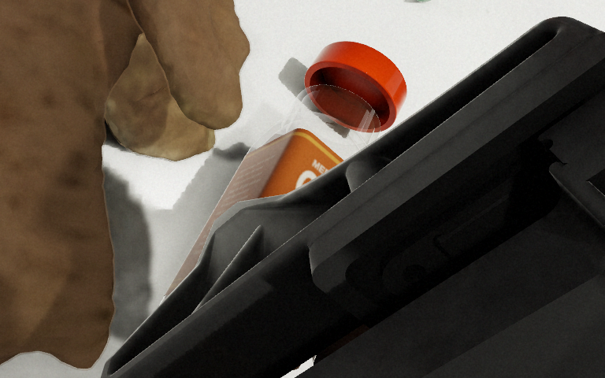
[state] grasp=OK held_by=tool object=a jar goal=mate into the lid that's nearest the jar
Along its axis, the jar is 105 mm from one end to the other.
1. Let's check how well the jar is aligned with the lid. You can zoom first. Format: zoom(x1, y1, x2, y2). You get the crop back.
zoom(260, 20, 480, 240)
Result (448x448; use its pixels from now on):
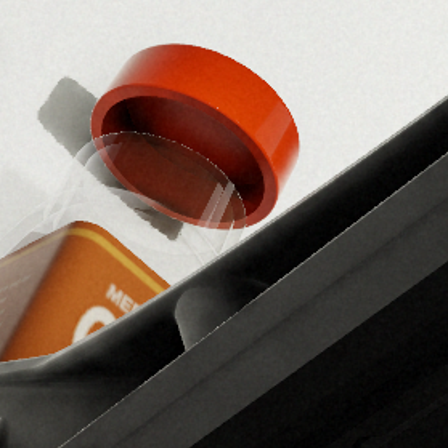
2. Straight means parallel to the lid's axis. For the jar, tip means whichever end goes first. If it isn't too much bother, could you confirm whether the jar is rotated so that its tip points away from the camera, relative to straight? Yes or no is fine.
Yes
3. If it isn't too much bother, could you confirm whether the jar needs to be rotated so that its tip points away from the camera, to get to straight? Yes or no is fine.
No
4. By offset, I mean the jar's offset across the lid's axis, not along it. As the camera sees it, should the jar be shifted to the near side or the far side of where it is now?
the far side
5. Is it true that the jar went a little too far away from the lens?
No
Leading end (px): [157, 200]
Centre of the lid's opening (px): [181, 162]
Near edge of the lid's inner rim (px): [210, 114]
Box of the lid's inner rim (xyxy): [102, 95, 264, 221]
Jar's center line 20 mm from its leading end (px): [122, 273]
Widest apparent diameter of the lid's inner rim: 179 px
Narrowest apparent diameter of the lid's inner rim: 101 px
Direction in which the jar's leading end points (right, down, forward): [0.38, -0.79, 0.49]
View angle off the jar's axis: 52°
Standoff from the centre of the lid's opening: 13.9 mm
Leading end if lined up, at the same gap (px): [152, 209]
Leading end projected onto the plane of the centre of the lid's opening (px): [186, 152]
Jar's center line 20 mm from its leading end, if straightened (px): [112, 274]
